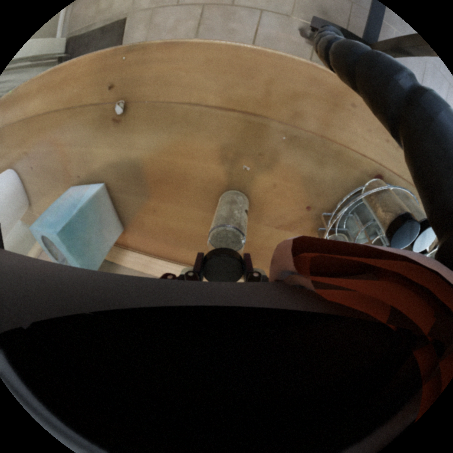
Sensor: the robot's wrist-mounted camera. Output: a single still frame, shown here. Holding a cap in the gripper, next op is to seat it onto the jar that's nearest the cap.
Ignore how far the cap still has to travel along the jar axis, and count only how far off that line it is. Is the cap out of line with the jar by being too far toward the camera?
No
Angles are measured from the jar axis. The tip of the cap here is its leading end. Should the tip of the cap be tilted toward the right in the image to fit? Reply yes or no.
yes
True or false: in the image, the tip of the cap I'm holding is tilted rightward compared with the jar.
False
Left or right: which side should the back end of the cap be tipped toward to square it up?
Left
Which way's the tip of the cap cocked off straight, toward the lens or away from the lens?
Away
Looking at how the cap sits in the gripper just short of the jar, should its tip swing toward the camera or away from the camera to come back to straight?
Its tip should swing 13° toward the camera.
